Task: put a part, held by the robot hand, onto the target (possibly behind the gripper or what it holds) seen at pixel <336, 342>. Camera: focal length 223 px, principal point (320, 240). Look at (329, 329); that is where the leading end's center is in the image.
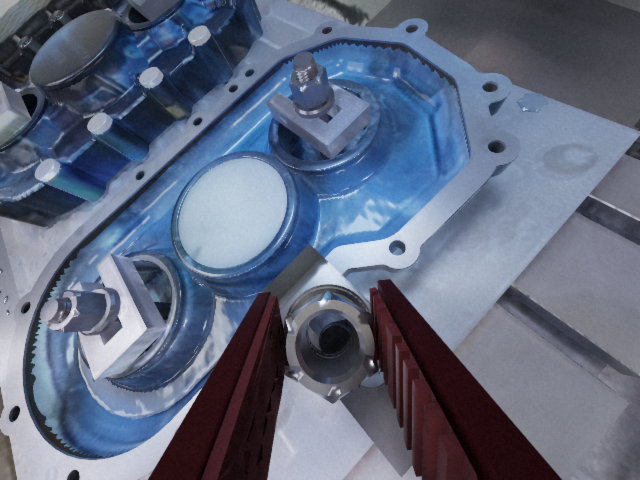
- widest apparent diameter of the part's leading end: 95 px
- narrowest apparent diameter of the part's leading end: 89 px
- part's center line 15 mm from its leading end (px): (329, 337)
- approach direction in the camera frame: [0.22, 0.31, 0.93]
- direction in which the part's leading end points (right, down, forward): [0.03, 0.23, 0.97]

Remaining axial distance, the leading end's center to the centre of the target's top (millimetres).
Hard to tell when looking along the axis: roughly 1 to 12 mm. A side view would help.
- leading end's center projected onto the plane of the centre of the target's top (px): (332, 328)
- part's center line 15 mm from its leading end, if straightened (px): (320, 333)

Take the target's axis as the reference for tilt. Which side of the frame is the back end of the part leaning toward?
Right

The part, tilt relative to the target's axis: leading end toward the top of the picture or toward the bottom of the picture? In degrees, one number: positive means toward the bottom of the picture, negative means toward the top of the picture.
-5

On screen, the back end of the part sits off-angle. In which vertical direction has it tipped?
Down

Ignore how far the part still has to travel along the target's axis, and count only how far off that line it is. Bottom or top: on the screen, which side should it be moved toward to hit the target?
bottom

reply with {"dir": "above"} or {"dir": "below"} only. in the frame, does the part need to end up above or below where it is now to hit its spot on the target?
{"dir": "below"}
